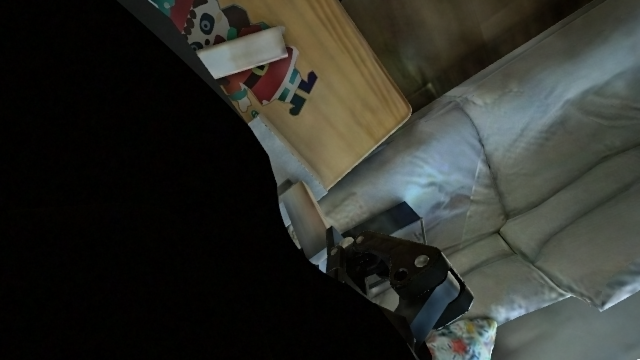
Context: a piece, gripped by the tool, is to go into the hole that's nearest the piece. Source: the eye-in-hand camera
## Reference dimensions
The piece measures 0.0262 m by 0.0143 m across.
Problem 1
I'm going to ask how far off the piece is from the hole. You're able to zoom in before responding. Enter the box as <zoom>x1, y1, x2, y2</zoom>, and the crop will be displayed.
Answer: <zoom>250, 170, 370, 290</zoom>
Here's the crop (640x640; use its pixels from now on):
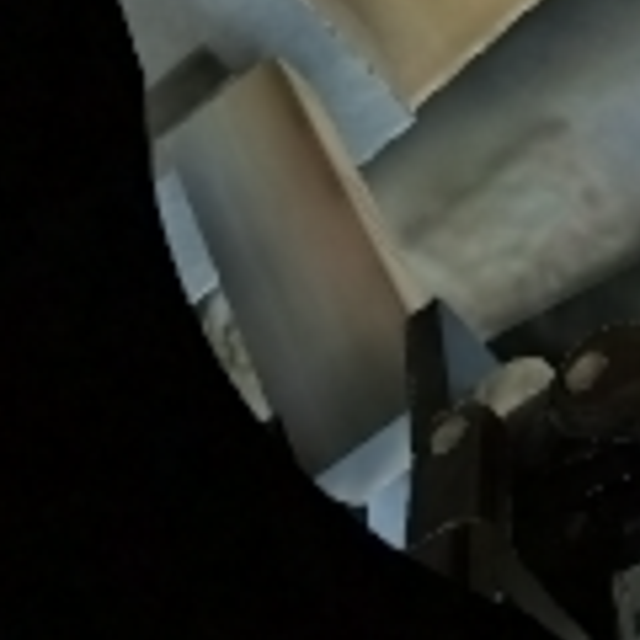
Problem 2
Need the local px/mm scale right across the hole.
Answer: 5.4
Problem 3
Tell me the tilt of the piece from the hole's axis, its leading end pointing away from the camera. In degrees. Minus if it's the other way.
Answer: -21
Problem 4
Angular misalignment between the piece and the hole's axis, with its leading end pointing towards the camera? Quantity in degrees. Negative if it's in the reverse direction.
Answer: +21
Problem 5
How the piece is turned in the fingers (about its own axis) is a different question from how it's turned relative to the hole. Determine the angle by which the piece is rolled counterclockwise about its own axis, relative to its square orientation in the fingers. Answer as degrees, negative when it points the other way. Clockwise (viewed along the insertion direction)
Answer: -1
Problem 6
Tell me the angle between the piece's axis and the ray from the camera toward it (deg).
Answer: 46°
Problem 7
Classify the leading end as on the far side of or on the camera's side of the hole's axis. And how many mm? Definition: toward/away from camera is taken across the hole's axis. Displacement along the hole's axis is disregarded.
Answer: camera's side, 1.5 mm
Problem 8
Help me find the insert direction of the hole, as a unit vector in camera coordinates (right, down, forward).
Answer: [-0.14, -0.34, 0.93]
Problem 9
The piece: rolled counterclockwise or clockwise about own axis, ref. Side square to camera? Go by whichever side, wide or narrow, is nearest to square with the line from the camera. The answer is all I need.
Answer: counterclockwise
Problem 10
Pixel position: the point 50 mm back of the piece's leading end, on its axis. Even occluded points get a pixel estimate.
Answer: (333, 318)
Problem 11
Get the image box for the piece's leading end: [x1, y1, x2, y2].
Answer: [161, 51, 315, 172]
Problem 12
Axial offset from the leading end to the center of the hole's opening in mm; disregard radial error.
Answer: Unclear from this far: probably 0 to 23 mm. A closer look would settle it.
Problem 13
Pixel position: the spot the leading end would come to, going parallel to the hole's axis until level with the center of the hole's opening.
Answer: (238, 104)
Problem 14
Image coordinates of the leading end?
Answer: (239, 113)
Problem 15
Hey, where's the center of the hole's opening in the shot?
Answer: (176, 116)
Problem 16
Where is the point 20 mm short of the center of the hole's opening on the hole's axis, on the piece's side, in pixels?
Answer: (177, 161)
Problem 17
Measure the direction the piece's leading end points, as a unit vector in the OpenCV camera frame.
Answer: [-0.37, -0.62, 0.69]
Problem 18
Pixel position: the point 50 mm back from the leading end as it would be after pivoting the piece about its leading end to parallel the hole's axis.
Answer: (255, 242)
